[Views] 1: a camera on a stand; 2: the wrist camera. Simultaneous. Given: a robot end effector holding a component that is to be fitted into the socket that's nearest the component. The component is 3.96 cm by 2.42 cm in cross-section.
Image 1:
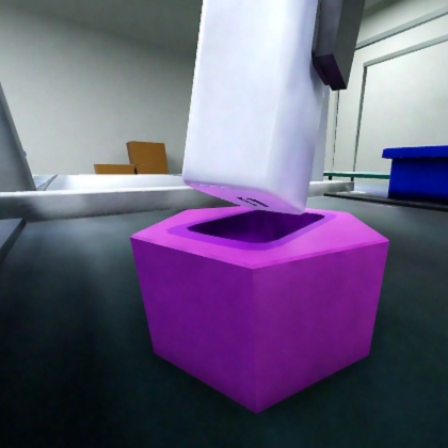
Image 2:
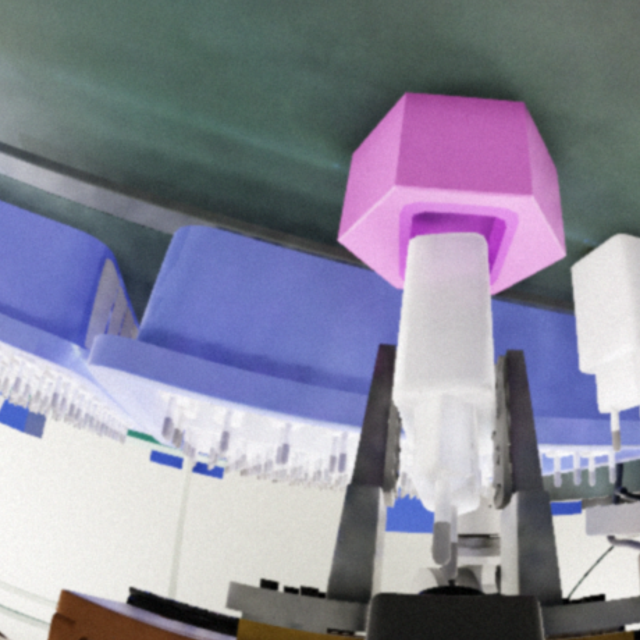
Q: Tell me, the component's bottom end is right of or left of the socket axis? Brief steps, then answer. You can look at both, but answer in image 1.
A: Leading end at [254, 202], socket at [264, 220]
Gap along the axis ≈ 6.4 mm
Pushed straight in, it lands at [254, 224]
Its miss has a component of 10.0 px left
Scale that way ≈ 3.2 px/mm
Offset = 10.0 / 3.2 = 3.1 mm
=> left
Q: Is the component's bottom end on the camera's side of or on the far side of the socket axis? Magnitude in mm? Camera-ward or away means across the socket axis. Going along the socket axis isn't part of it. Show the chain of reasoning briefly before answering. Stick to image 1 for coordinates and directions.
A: Image 1: leading end at [254, 202], socket at [264, 220]
Image 2: leading end at [451, 276], socket at [453, 250]
Let g be the gap along the axis, d the offset away from image 1's camera, and s the offset to the right in image 1
s ≈ -3.1 mm
In image 1 it looks 5.2 mm out along the axis: 0.98 g + 0.21 d = 5.2
In image 2 it looks 8.4 mm out along the axis: 0.87 g - 0.42 d - 0.24 s = 8.4
Solving: g = 6.4 mm, d = -5.0 mm
=> 5.0 mm to the camera's side
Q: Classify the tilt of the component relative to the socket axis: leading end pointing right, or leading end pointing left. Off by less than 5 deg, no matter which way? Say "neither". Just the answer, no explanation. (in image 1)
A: left
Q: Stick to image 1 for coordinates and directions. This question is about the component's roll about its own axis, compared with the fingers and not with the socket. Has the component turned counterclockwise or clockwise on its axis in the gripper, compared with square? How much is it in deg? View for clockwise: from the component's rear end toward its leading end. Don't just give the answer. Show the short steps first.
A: Across its leading end, its midline runs from [218, 198] to [293, 207]
Square in the fingers, that would run from [222, 199] to [291, 206]
So it's rolled about 8° counterclockwise
=> 8 deg counterclockwise
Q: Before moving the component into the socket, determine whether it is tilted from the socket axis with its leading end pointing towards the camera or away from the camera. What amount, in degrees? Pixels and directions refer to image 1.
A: 15 deg towards
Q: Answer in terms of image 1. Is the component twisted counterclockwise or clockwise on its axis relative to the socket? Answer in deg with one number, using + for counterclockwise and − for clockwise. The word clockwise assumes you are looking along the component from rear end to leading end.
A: 11
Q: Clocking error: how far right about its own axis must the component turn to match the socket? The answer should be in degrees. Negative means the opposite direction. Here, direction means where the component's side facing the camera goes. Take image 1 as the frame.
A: -11
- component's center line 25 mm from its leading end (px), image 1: [267, 115]
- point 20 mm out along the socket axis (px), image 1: [264, 153]
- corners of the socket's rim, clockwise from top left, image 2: [410, 209], [510, 216], [487, 282], [407, 277]
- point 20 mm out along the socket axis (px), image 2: [451, 308]
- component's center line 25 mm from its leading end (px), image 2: [450, 337]
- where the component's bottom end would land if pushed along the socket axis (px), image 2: [452, 259]
